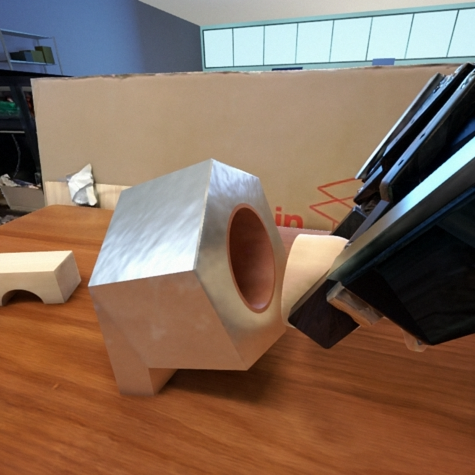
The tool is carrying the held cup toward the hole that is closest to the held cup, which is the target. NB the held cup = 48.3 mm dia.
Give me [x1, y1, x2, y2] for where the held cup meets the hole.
[130, 140, 410, 420]
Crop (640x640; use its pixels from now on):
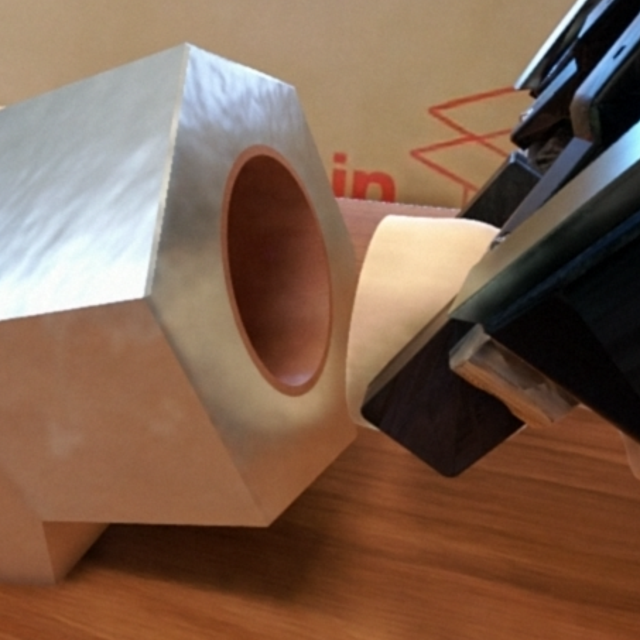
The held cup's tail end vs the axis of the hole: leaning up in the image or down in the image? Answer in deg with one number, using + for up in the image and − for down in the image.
-17
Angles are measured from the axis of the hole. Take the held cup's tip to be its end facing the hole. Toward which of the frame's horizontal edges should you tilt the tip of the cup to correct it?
Toward the bottom edge
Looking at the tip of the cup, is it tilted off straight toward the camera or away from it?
Toward
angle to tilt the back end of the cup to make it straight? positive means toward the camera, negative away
+5°
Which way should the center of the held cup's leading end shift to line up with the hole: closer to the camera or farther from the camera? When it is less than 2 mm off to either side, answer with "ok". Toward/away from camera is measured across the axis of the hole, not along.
closer
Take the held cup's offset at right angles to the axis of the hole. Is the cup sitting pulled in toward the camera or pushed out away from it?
Pushed out away from the camera, 15.0 mm.
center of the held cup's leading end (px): (375,318)
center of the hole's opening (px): (285,267)
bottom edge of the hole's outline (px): (302,384)
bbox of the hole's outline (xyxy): [227, 154, 329, 385]
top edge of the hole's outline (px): (268,155)
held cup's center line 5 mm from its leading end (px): (397,322)
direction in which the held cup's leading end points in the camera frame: [-0.91, -0.13, 0.39]
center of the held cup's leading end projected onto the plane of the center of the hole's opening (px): (320,324)
